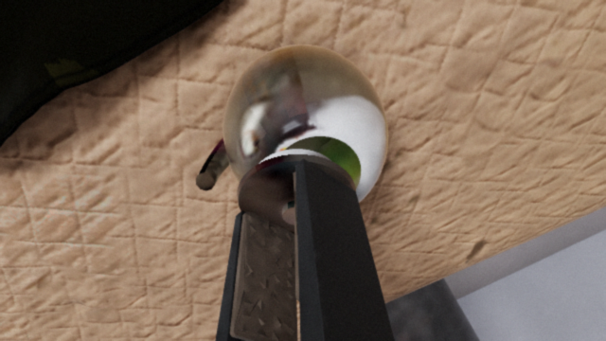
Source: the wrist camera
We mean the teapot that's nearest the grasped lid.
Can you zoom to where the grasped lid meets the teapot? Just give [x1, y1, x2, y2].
[160, 30, 430, 300]
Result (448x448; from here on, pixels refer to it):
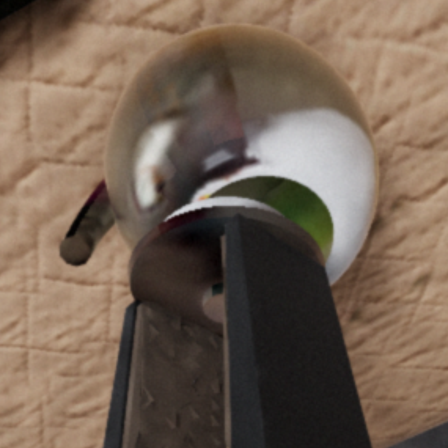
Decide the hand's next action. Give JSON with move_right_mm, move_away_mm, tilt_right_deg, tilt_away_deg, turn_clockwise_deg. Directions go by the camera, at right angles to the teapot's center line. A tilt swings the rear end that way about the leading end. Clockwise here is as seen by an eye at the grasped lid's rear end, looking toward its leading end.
{"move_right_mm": 8.8, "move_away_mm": 6.1, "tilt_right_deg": 7, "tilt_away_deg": -12, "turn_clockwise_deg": 0}
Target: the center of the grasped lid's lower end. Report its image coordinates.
(226, 251)
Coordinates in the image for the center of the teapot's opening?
(259, 243)
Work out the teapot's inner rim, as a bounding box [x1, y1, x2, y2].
[184, 175, 333, 302]
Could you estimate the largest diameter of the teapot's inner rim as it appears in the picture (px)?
151
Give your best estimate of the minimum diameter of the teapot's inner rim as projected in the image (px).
125
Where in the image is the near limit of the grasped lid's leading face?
(210, 198)
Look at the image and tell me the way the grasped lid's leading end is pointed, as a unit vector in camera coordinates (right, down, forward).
[-0.04, -0.71, 0.71]
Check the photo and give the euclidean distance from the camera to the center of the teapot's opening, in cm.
15.2 cm
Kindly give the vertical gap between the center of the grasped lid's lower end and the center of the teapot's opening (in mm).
9.0
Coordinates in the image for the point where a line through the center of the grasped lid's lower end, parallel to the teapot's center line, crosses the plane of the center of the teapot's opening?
(222, 231)
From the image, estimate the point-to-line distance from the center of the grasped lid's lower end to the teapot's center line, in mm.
10.7
